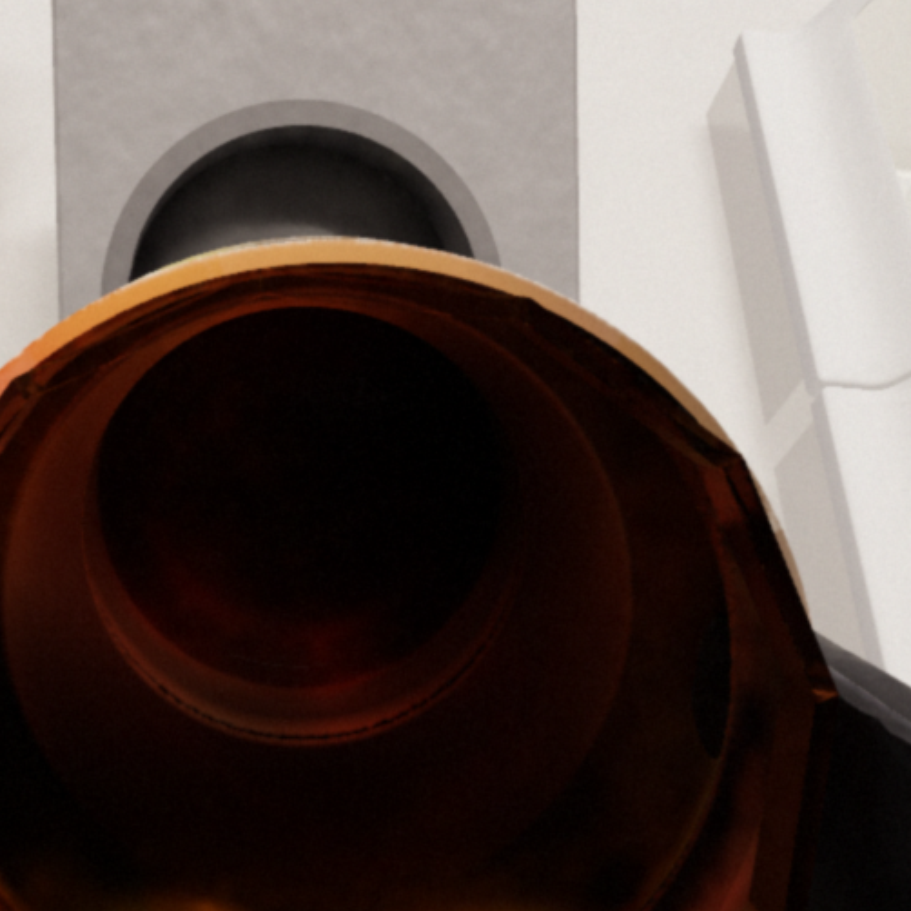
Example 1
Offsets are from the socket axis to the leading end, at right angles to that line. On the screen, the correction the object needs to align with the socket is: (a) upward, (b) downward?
(a) upward
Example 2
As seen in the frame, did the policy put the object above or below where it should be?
Below
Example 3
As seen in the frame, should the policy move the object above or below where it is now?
Above
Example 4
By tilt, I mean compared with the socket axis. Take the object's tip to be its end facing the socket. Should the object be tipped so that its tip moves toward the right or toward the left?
Its tip should move toward the left.
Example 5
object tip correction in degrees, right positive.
-7.1
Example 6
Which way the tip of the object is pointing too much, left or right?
It points too much to the right.
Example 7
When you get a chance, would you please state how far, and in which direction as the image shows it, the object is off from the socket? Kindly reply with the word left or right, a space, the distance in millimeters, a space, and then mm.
left 6 mm
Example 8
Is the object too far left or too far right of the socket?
left
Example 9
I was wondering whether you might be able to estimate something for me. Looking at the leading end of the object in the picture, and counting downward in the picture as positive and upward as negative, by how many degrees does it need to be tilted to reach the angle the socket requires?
+4.6°
